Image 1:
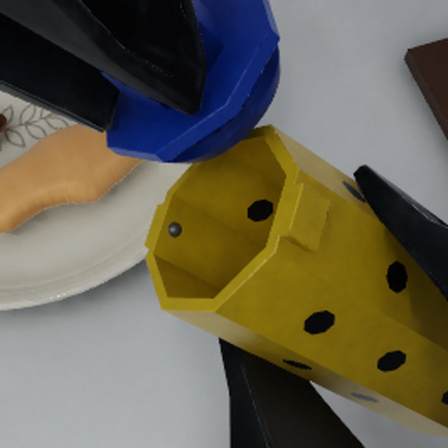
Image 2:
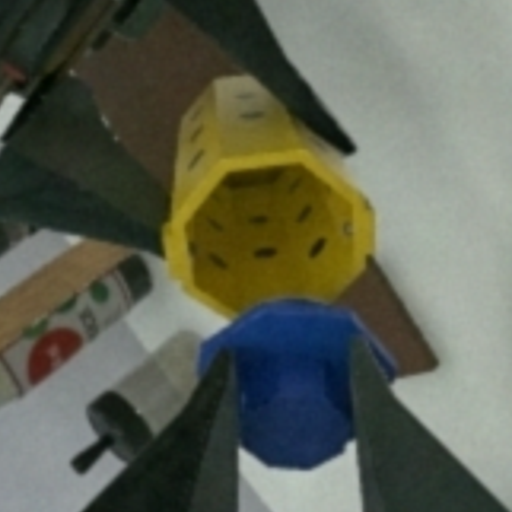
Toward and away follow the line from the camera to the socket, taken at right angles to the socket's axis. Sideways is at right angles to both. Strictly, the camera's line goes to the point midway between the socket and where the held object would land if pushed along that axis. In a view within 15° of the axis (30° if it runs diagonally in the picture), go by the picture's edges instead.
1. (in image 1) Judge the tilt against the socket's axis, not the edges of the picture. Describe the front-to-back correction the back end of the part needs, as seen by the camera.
Leaning away from the camera

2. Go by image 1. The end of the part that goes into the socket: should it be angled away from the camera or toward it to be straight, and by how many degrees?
Toward the camera, 4°

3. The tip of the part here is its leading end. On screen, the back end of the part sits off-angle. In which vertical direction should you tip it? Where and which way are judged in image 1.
Down

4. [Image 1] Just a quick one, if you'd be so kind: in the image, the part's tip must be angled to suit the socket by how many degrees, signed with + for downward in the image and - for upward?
-8°

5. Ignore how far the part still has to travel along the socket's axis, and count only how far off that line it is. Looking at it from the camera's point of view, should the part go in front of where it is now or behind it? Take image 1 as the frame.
front

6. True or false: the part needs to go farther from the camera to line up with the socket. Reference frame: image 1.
False

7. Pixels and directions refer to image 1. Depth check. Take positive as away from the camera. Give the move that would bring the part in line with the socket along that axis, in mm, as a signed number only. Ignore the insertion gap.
-14

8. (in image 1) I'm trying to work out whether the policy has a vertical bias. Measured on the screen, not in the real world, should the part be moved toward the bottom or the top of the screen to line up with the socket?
Bottom
